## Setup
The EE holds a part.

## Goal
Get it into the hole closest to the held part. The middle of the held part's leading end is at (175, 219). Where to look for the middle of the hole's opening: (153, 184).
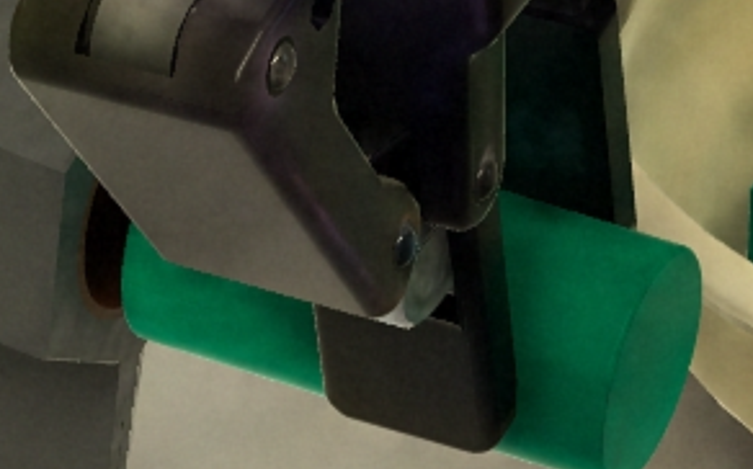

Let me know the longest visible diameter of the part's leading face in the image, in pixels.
247
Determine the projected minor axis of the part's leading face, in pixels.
87
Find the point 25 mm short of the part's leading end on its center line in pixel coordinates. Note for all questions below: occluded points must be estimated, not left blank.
(373, 281)
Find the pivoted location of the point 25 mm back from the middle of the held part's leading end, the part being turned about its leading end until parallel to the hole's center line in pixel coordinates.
(365, 295)
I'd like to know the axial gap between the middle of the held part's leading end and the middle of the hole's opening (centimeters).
0.40
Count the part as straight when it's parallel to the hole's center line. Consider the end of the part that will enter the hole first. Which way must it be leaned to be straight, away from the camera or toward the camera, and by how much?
Away from the camera, 2°
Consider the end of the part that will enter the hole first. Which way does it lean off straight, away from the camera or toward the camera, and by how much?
Toward the camera, 2°
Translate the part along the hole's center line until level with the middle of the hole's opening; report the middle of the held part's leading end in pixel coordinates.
(145, 207)
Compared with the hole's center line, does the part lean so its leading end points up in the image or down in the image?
down
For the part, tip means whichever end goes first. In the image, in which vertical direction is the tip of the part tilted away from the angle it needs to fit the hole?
Down
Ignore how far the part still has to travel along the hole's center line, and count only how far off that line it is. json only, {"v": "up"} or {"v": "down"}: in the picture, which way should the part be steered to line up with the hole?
{"v": "up"}
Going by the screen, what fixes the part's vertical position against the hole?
Bring it higher
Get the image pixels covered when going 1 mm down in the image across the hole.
8.8
